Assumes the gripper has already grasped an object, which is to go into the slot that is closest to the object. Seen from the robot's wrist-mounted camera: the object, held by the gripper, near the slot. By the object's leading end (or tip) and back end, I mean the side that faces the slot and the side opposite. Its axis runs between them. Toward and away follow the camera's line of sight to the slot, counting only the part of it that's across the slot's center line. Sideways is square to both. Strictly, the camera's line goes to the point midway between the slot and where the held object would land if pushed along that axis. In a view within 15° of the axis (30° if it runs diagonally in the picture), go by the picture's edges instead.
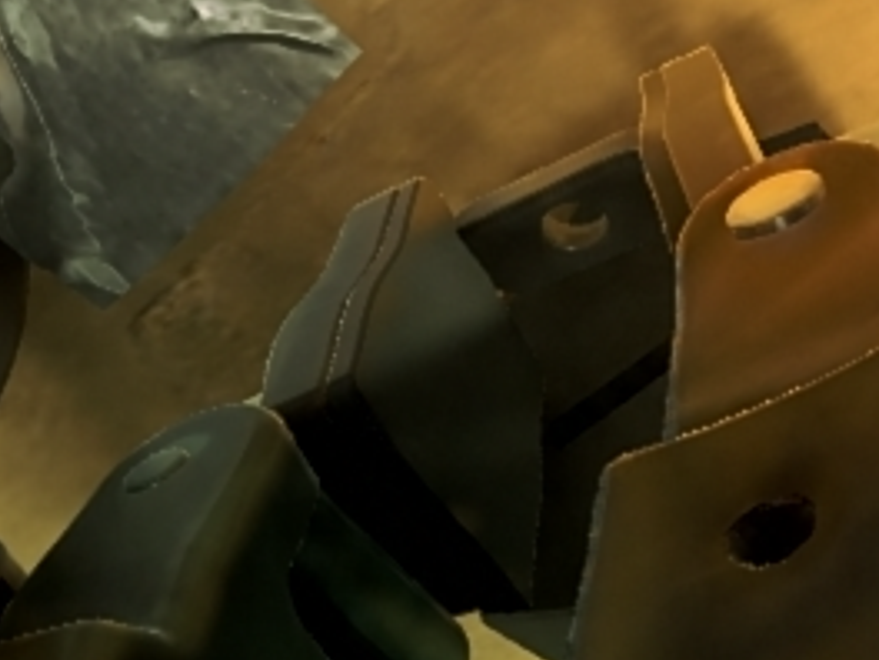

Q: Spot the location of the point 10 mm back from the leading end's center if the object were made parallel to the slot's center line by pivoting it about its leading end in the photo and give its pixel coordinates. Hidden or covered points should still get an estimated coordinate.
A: (541, 179)

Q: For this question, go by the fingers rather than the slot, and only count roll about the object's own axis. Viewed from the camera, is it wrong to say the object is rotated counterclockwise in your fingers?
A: Yes

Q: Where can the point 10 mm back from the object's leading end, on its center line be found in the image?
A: (540, 177)

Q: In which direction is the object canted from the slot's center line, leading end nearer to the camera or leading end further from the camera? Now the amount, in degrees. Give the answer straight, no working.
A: nearer, 1°

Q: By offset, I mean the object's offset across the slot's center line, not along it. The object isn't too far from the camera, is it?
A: Yes, it is.

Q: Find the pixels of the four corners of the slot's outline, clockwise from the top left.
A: (547, 425), (761, 266), (777, 288), (556, 451)

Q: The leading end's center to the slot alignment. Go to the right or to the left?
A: left

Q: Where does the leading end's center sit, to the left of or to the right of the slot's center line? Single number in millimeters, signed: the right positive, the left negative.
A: 3.9

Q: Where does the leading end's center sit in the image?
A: (610, 249)

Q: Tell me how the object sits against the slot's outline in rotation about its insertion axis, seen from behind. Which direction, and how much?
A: Clockwise, 22 degrees

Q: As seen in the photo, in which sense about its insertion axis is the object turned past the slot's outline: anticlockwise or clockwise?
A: clockwise

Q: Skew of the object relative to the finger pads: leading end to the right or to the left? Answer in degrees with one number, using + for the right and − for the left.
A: 10

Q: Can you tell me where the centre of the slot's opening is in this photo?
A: (659, 360)

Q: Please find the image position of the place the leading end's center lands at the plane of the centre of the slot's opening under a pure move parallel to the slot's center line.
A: (671, 310)
